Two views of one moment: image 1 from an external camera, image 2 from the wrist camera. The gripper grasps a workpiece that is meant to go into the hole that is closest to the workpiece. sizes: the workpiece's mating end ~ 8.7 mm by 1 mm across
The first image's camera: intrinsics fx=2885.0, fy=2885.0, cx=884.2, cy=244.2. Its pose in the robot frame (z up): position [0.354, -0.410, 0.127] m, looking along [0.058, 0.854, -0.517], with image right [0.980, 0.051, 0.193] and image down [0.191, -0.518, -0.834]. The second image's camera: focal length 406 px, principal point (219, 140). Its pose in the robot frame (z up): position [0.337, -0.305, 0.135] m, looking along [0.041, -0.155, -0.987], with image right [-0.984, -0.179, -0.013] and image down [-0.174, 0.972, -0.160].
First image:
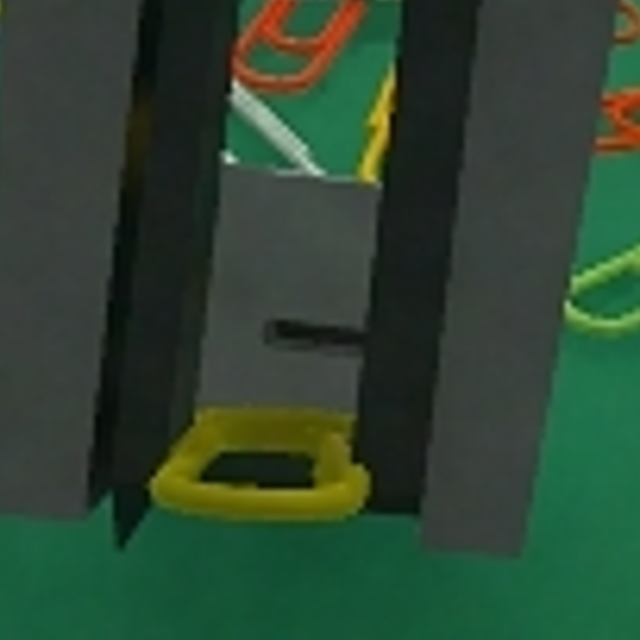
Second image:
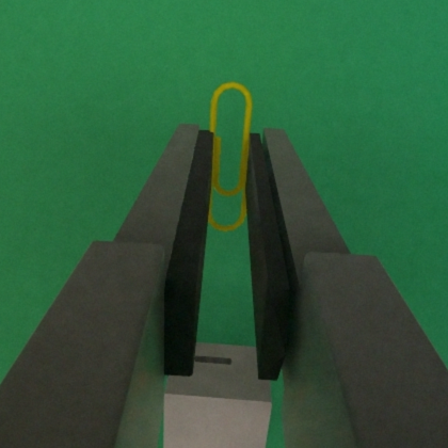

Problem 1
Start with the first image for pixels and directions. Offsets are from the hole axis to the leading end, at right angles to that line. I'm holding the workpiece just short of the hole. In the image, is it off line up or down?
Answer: down
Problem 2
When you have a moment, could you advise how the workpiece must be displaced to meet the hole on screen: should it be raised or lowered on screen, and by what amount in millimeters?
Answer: Raised, 1.9 mm
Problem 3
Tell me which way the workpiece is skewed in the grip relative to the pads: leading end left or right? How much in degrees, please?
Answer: 0°
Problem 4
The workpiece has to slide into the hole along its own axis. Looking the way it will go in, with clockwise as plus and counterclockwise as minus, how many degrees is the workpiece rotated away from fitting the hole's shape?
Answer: -3°
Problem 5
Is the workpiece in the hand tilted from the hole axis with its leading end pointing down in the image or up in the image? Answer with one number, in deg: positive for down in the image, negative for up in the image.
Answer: -1
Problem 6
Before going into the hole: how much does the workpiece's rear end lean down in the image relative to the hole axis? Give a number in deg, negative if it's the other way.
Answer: 1
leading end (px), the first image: (291, 419)
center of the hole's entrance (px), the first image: (340, 341)
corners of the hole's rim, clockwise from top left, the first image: (262, 317), (421, 337), (417, 366), (258, 346)
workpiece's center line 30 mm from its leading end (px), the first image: (241, 495)
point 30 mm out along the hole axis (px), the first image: (315, 370)
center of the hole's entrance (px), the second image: (213, 360)
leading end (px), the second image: (224, 231)
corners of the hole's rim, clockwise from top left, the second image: (194, 355), (232, 358), (232, 364), (193, 361)
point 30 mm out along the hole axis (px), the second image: (220, 261)
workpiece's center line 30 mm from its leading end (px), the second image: (234, 96)
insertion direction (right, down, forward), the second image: [-0.06, 0.92, 0.39]
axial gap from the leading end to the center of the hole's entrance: 36.6 mm
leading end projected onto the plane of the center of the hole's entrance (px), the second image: (215, 353)
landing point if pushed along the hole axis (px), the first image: (327, 373)
